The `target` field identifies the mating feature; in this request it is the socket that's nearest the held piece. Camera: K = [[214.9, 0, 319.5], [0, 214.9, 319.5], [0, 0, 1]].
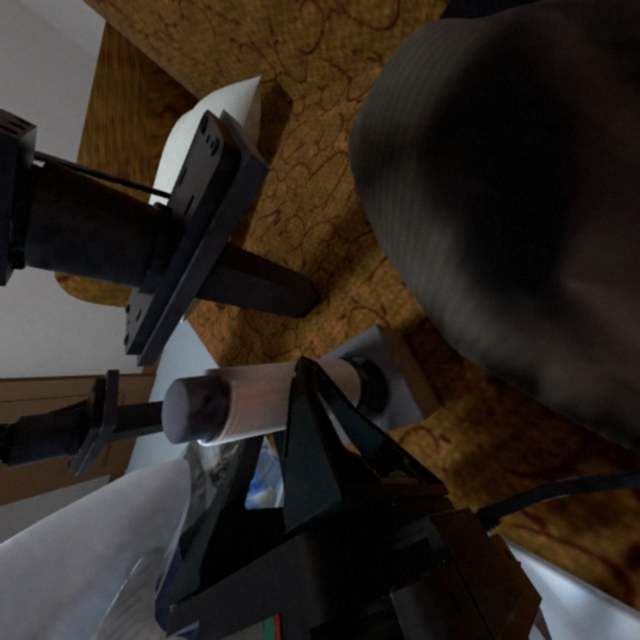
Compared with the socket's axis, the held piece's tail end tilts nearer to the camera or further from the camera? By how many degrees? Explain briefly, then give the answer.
Leading end at (342, 385)
50 mm back along its center line: (304, 391)
If it were straight, that would be at (300, 392)
The difference has a component of 4.5 px nearer to the camera
At about 1.1 px/mm, that's 4.5 / 1.1 = 4.1 mm
Its tail end leans asin(4.1 / 50) = 5° that way, so its leading end points further from the camera
=> 5° nearer
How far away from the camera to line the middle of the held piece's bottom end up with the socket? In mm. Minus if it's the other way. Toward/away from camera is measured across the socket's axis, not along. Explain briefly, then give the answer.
Leading end at (342, 385), socket at (358, 388)
Gap along the axis ≈ 2.1 mm
Pushed straight in, it lands at (343, 385)
Its miss has a component of 14.2 px further from the camera
Scale that way ≈ 1.04 px/mm
Offset = 14.2 / 1.04 = 13.7 mm
=> -13.7
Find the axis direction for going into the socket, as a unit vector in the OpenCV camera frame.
[0.64, 0.14, 0.76]
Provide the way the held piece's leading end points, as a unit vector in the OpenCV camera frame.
[0.57, 0.16, 0.80]
